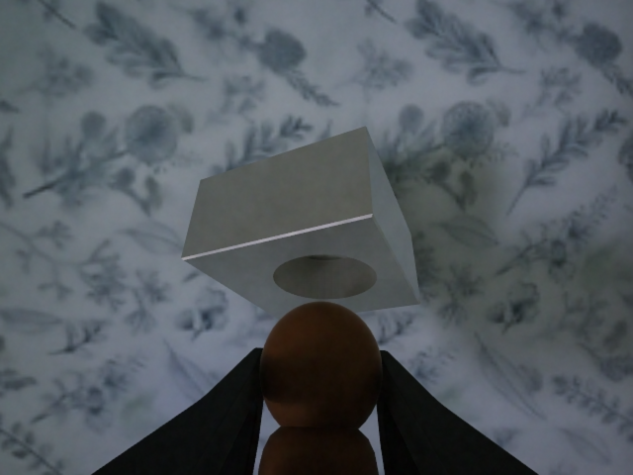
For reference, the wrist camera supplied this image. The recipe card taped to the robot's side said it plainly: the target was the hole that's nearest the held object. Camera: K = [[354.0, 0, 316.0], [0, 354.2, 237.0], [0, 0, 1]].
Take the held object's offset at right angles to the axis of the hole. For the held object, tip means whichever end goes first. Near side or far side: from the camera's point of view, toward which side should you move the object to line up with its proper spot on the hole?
Far side
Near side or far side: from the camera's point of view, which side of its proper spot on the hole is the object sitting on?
Near side
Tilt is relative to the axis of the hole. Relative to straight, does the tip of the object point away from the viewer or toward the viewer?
toward
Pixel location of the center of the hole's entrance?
[324, 279]
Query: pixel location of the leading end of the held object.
[322, 303]
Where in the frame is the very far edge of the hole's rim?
[324, 299]
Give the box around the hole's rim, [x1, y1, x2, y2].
[273, 254, 376, 299]
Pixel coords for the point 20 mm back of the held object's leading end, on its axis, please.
[320, 369]
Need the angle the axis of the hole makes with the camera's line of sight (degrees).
65.1
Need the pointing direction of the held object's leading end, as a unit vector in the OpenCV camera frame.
[0.03, -0.88, 0.48]
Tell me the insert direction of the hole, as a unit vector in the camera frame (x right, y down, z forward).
[0.02, -0.85, 0.53]
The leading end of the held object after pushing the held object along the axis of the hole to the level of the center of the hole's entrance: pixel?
[322, 271]
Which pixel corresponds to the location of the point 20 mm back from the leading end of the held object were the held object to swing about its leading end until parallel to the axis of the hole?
[321, 369]
